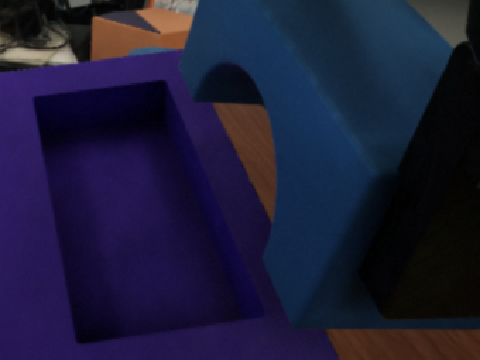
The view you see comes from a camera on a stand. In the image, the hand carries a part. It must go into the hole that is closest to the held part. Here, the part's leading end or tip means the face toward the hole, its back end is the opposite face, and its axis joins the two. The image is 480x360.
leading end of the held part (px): (301, 176)
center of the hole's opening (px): (129, 187)
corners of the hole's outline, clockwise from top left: (32, 96), (165, 79), (267, 316), (76, 344)
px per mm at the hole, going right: 5.3
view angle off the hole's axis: 44°
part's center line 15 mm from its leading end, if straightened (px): (313, 109)
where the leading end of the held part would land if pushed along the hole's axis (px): (295, 214)
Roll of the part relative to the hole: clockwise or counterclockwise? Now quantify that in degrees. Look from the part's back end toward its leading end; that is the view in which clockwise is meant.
1° clockwise
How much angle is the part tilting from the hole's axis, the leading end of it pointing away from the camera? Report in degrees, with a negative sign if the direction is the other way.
-4
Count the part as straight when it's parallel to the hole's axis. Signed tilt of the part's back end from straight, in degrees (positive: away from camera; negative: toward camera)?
+4°
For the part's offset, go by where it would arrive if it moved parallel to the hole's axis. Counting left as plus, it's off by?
-30.1 mm
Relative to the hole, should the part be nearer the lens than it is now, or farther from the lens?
Farther
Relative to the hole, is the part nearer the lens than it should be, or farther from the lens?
Nearer
